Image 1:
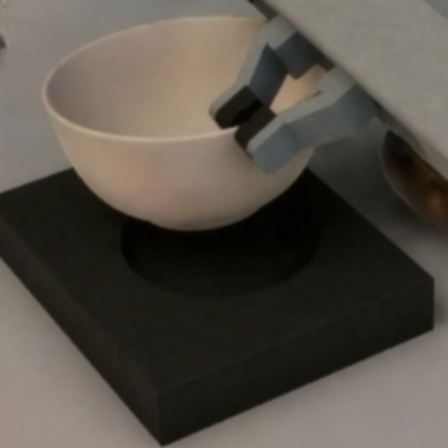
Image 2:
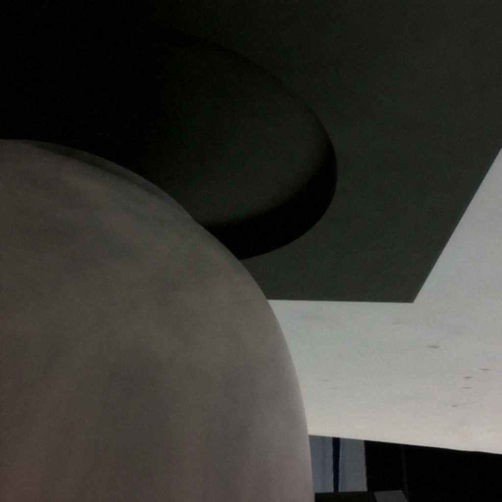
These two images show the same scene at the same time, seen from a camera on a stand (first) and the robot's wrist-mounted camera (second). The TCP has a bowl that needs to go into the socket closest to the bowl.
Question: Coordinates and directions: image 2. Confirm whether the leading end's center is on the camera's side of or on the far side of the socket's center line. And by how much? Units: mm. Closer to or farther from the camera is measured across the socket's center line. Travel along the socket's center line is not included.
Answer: 5.9 mm to the far side

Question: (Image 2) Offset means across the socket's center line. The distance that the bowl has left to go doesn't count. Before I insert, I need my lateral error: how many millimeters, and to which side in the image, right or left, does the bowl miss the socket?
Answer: 12.0 mm, left

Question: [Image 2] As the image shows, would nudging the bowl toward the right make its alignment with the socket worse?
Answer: No

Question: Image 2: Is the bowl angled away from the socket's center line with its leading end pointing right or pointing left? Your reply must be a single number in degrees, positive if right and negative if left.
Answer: 7

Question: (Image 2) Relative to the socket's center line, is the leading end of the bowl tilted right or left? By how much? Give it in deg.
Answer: 7 degrees right

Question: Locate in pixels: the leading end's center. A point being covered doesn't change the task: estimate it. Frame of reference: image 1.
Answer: [202, 199]

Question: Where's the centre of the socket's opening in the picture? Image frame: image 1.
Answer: [220, 235]

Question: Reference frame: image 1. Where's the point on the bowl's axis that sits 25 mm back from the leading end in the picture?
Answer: [196, 146]

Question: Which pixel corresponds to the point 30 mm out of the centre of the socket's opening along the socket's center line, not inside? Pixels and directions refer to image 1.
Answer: [217, 176]

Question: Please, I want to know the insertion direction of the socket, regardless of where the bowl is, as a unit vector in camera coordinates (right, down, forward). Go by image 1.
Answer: [0.02, 0.83, 0.56]

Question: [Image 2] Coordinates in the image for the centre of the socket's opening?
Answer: [154, 182]

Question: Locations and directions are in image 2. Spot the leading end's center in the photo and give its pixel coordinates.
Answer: [89, 221]

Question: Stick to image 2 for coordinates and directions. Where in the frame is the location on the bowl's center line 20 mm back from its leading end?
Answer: [54, 302]

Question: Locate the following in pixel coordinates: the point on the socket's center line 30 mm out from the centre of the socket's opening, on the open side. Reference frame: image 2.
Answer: [131, 302]

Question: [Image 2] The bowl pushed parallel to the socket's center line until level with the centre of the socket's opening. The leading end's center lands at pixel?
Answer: [98, 183]

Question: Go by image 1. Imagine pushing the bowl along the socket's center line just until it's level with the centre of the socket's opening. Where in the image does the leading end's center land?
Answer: [204, 220]
